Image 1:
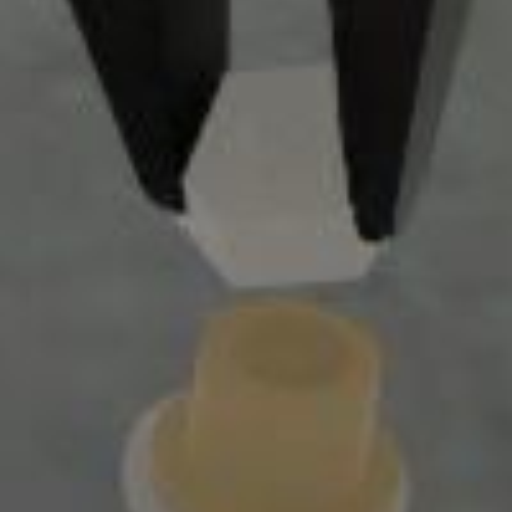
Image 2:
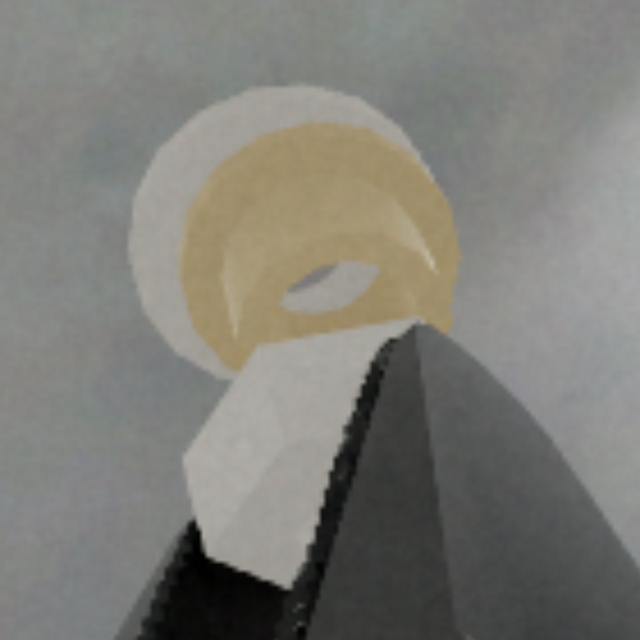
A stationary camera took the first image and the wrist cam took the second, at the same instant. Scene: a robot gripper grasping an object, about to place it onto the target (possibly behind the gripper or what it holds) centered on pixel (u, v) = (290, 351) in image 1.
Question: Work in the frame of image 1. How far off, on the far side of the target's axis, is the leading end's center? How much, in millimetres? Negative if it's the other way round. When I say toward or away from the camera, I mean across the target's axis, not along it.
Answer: 1
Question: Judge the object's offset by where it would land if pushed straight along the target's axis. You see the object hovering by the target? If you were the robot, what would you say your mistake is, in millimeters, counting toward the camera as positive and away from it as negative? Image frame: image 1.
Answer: -1 mm
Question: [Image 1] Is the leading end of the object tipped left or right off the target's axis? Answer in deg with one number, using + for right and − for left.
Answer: 13
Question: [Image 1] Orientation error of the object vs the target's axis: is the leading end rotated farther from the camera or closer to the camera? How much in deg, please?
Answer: farther, 14°
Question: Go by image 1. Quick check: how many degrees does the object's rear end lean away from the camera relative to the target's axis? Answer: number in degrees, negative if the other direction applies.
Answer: -14
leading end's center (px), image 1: (296, 206)
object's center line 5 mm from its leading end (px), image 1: (283, 140)
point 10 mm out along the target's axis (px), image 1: (313, 199)
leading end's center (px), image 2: (339, 427)
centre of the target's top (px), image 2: (345, 331)
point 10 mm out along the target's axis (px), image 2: (386, 442)
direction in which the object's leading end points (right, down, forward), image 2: [-0.27, -0.59, 0.76]
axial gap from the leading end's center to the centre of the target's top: 8 mm
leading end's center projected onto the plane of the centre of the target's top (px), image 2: (309, 334)
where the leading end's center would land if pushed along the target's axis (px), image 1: (277, 334)
